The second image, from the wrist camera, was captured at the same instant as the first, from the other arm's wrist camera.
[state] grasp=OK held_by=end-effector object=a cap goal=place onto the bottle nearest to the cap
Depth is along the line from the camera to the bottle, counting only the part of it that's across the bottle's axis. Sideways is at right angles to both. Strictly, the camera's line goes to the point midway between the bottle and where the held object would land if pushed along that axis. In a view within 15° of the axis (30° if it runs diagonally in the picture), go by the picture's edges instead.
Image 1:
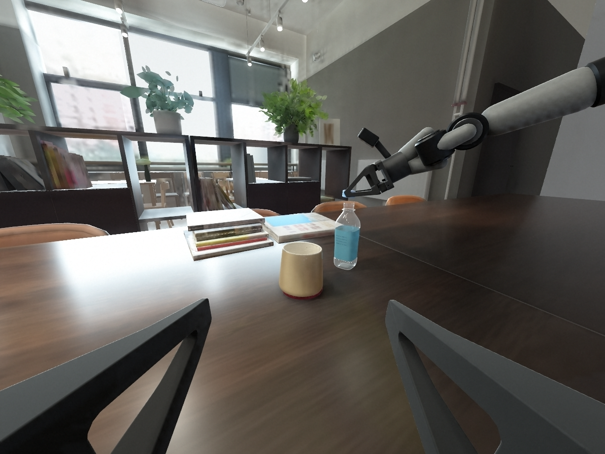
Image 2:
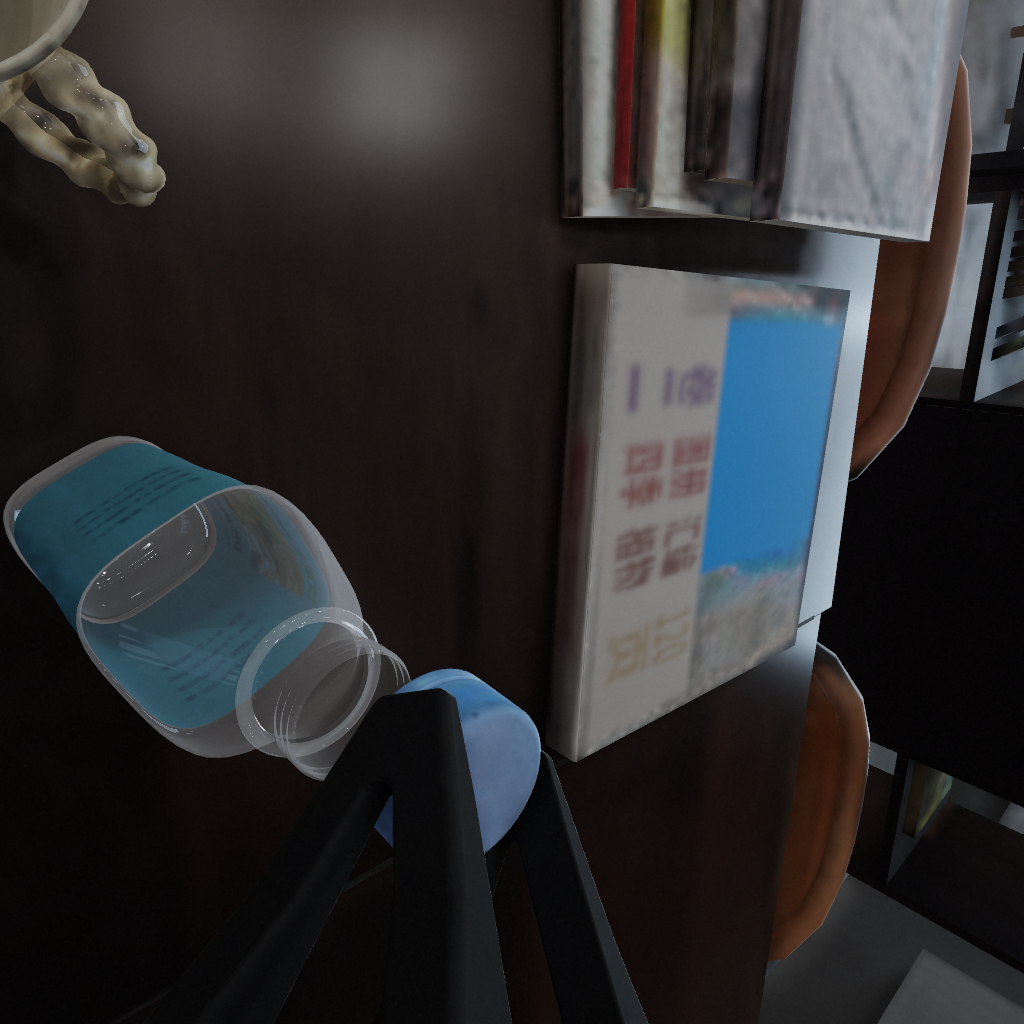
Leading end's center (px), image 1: [348, 197]
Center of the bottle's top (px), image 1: [349, 203]
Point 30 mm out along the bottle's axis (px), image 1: [349, 190]
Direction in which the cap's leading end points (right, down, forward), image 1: [-0.07, 0.96, 0.28]
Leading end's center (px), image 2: [424, 745]
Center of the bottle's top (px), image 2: [355, 715]
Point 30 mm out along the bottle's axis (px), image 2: [455, 794]
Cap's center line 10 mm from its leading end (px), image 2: [457, 774]
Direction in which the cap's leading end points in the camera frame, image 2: [-0.65, -0.27, 0.71]
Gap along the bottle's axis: 13.8 mm
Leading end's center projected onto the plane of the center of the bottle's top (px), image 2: [382, 714]
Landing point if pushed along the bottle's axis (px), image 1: [348, 202]
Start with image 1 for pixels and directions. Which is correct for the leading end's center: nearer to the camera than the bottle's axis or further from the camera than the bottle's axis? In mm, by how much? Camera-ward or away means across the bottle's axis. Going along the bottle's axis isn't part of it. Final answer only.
5.8 mm further
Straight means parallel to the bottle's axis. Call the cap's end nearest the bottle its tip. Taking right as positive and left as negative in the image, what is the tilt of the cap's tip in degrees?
-4°
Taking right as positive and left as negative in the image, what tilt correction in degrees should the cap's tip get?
4°
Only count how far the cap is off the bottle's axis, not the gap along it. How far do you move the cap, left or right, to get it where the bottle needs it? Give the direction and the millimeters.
2.1 mm right
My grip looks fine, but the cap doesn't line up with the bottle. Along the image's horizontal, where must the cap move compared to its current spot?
To the right of it.
